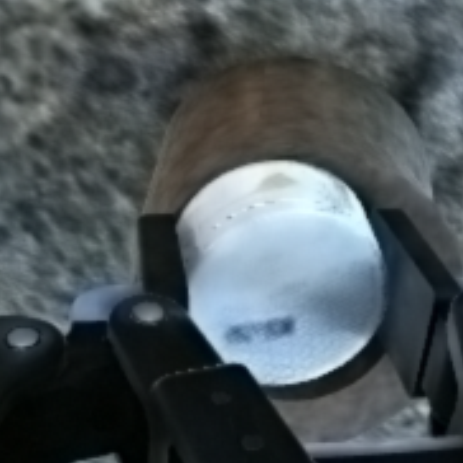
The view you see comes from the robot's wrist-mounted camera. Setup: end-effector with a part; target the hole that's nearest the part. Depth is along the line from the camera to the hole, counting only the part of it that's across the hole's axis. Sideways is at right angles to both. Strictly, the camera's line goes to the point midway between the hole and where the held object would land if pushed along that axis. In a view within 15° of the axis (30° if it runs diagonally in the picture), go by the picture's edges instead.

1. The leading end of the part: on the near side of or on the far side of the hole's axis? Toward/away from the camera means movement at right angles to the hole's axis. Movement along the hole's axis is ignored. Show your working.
Leading end at (270, 250), hole at (302, 319)
Gap along the axis ≈ 2.6 mm
Pushed straight in, it lands at (269, 245)
Its miss has a component of 80.8 px to the near side
Scale that way ≈ 4.14 px/mm
Offset = 80.8 / 4.14 = 19.5 mm
Answer: near side
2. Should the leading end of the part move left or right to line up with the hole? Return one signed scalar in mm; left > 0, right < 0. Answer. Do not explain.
-2.5
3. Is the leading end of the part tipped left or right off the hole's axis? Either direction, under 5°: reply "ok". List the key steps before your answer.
Leading end at (270, 250)
10 mm back along its center line: (278, 278)
If it were straight, that would be at (277, 274)
The difference has a component of 0.2 px right
At about 5.19 px/mm, that's 0.2 / 5.19 = 0.0 mm
Its tail end leans asin(0.0 / 10) = 0° that way
Answer: ok
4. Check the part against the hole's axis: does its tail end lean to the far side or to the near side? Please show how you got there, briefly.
If it were straight, the part would be seen about 28° from end-on
It's seen about 34° from end-on
Its tail end leans 34 - 28 = 6° to the far side, so its leading end points to the near side
Answer: far side
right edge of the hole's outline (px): (399, 290)
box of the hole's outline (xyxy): [202, 227, 400, 400]
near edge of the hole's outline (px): (278, 231)
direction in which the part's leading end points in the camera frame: [0.03, -0.55, 0.84]
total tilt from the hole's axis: 6°
